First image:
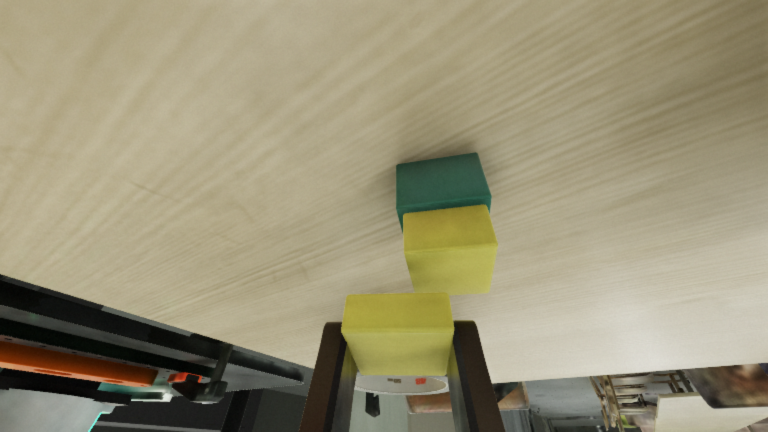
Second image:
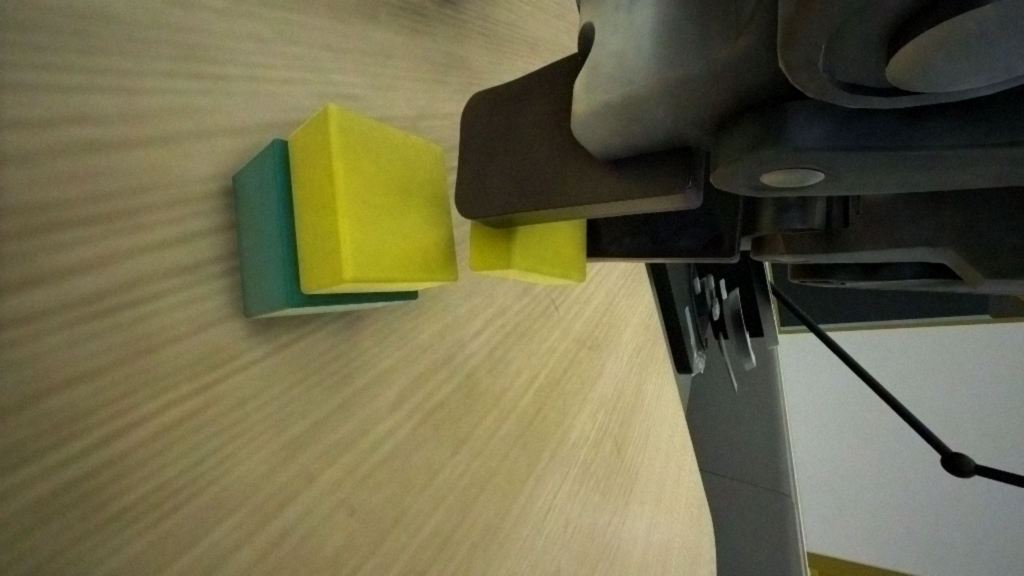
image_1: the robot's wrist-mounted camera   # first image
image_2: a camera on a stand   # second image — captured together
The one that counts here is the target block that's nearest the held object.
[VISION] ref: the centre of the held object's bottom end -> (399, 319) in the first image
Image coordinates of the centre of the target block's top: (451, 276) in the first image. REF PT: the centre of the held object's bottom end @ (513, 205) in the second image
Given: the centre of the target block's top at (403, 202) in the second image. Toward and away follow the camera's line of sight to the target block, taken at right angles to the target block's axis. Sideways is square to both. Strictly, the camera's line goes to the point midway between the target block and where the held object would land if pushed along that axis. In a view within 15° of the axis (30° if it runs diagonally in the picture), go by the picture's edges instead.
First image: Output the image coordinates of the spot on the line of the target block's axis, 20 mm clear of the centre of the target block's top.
(460, 337)

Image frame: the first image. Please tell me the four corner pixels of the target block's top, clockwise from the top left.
(402, 253), (500, 244), (490, 294), (415, 298)

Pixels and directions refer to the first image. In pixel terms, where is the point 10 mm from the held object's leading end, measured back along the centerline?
(400, 353)

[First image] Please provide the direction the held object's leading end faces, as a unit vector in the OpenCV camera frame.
[0.03, -0.68, 0.73]

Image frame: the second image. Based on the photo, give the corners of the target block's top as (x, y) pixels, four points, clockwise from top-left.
(327, 97), (445, 145), (461, 281), (344, 282)

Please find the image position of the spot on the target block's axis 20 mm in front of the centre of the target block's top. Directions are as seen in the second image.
(477, 170)

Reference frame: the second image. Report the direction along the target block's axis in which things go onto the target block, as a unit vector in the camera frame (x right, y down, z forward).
[-0.80, 0.14, 0.58]

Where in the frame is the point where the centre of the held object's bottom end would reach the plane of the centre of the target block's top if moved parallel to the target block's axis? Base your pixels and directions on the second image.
(464, 222)

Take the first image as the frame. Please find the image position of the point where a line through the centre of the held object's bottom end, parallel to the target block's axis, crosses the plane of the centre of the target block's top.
(399, 277)

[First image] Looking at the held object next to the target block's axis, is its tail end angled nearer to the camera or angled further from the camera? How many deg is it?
nearer, 6°

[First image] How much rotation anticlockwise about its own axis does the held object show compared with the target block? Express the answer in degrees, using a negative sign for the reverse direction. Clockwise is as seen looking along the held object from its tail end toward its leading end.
-6

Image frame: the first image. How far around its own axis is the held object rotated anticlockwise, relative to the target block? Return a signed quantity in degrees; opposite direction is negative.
-6

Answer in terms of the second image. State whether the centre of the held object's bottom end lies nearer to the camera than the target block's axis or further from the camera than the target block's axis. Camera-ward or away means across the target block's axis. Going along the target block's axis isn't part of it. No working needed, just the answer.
further

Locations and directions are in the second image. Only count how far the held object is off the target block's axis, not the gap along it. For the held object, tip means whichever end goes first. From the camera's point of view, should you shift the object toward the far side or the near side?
The near side
